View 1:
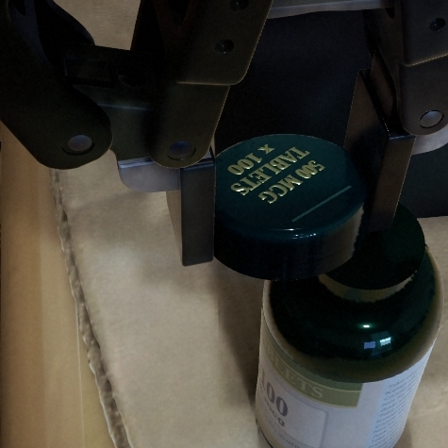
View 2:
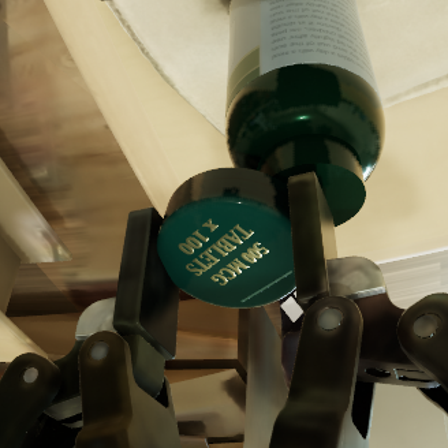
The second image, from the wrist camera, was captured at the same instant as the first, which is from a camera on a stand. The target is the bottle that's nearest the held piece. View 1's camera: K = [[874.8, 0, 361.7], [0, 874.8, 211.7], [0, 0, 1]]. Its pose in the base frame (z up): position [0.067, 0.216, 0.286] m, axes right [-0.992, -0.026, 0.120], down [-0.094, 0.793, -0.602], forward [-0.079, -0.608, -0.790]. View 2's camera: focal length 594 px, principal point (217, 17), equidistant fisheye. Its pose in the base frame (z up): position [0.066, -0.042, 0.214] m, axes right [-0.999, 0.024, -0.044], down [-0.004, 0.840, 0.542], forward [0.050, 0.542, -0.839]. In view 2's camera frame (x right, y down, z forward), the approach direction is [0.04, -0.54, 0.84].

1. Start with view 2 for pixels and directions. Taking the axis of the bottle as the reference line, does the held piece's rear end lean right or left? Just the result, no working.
left
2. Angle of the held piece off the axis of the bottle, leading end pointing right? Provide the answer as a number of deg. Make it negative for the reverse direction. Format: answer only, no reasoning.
5
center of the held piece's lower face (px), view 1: (285, 225)
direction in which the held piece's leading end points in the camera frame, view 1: [-0.03, 0.77, 0.64]
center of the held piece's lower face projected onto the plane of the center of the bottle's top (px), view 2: (238, 206)
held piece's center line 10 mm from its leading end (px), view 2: (233, 249)
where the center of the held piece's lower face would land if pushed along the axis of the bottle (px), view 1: (284, 240)
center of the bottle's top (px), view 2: (311, 200)
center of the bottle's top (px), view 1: (366, 238)
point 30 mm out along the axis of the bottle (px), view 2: (319, 291)
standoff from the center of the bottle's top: 6.6 mm
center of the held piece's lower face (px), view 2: (237, 225)
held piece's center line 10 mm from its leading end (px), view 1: (284, 193)
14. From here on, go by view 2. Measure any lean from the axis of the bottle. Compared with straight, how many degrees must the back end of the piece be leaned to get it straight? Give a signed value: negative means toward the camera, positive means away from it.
+13°
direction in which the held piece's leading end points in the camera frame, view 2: [0.14, -0.34, 0.93]
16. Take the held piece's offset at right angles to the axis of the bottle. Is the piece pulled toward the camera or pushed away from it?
pushed
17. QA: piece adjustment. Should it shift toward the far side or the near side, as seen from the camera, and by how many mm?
Near side, 1.7 mm
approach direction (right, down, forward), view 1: [-0.12, 0.60, 0.79]
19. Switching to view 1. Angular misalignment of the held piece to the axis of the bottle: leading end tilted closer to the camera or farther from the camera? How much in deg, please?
12° closer
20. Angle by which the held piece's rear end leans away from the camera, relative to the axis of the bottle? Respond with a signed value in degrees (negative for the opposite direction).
12
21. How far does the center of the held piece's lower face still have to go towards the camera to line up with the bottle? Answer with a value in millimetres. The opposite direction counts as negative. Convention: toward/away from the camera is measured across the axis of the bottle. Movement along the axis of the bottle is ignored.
-4.4
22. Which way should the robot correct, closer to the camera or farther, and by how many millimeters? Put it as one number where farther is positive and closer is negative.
+4.4 mm
